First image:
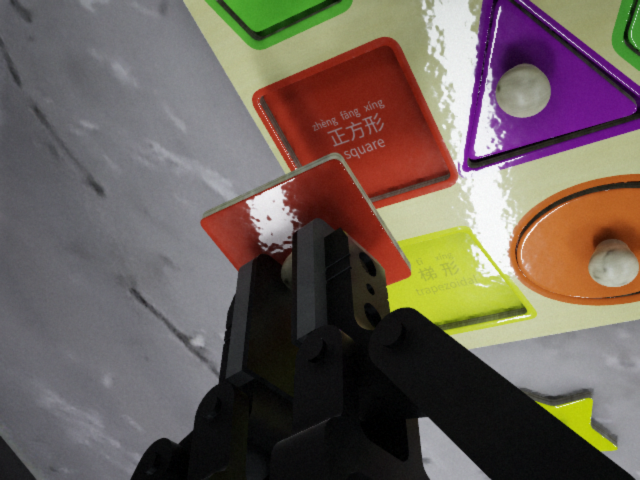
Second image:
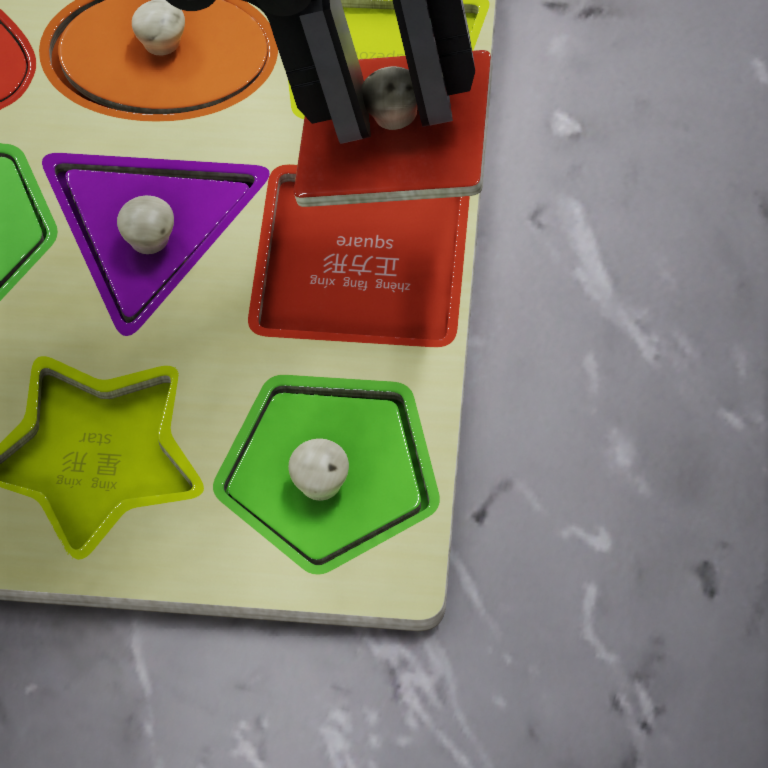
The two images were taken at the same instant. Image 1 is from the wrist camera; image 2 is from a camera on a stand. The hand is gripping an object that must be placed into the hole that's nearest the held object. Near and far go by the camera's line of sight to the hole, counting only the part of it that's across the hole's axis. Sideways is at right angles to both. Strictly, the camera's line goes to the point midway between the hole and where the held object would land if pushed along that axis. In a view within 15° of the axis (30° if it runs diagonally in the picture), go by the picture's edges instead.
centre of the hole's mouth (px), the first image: (353, 138)
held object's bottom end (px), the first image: (308, 241)
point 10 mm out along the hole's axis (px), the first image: (345, 154)
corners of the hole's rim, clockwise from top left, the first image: (255, 98), (389, 42), (453, 179), (324, 217)
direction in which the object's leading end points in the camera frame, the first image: [0.07, -0.61, 0.79]
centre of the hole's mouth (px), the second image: (360, 253)
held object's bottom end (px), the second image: (396, 132)
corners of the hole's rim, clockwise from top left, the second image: (278, 171), (462, 182), (447, 340), (256, 327)
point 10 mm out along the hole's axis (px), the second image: (359, 230)
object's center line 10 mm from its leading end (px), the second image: (387, 101)
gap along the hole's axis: 37 mm
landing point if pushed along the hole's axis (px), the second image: (400, 224)
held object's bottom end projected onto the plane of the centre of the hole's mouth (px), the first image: (342, 171)
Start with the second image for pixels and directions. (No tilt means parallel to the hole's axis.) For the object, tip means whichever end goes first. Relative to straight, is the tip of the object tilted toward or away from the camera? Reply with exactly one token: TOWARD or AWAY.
TOWARD
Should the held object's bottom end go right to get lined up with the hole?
no
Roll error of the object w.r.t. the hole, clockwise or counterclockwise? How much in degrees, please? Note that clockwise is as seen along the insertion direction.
1° counterclockwise
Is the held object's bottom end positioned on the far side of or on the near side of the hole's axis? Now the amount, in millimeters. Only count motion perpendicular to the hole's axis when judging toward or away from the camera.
8 mm to the far side
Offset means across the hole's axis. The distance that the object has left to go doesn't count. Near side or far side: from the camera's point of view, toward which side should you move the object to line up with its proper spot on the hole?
Near side
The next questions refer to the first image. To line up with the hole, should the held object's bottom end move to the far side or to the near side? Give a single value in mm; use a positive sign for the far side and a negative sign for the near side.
-12
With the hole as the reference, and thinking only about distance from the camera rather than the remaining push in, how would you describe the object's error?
Further from the camera than the target
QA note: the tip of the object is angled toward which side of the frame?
Left
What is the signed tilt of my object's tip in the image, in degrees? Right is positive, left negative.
-12°
